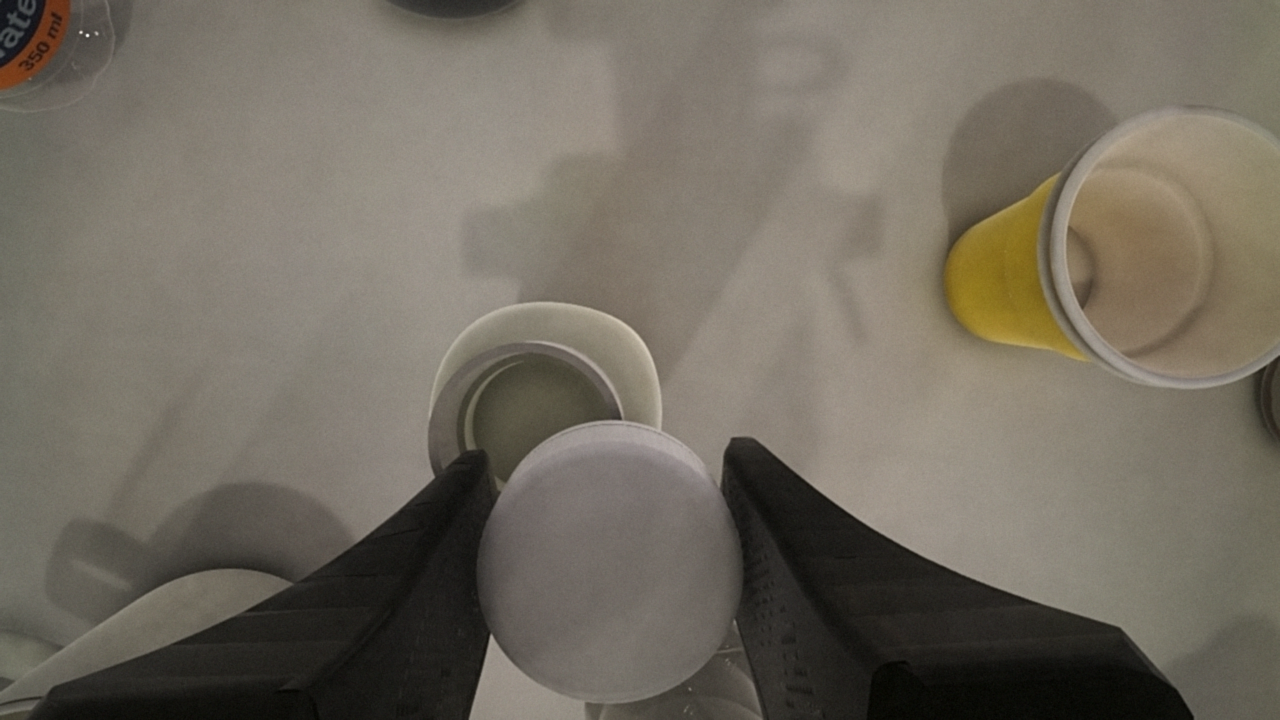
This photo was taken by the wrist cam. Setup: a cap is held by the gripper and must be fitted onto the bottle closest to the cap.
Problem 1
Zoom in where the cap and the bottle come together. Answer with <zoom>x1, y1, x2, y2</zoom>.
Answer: <zoom>340, 110, 950, 720</zoom>
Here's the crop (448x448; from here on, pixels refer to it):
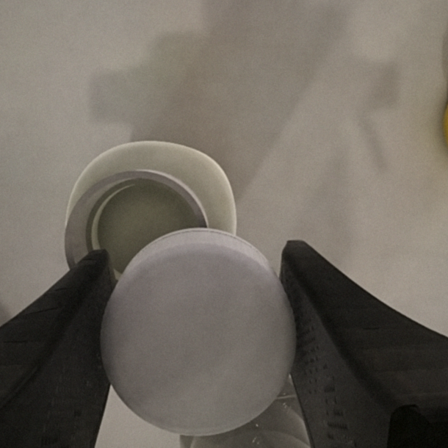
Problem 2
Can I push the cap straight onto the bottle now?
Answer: No. Tilt the cap's tail end 4° toward the top of the picture, pivoting on its leading end. Move the cap 14.4 mm to the left and 15.6 mm toward the top of the picture. Then push it straight on.
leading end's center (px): (199, 313)
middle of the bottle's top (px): (137, 242)
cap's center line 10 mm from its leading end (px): (199, 329)
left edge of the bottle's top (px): (63, 242)
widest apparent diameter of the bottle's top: 145 px
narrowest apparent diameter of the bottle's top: 143 px
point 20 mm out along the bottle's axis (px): (125, 255)
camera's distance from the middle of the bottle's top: 12.2 cm
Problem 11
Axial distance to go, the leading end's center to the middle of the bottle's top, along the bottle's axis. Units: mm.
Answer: Can't tell exactly from nearly end-on: probably 0 to 6 mm. A side view would help.
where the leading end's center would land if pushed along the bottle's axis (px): (199, 308)
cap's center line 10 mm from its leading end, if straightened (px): (200, 326)
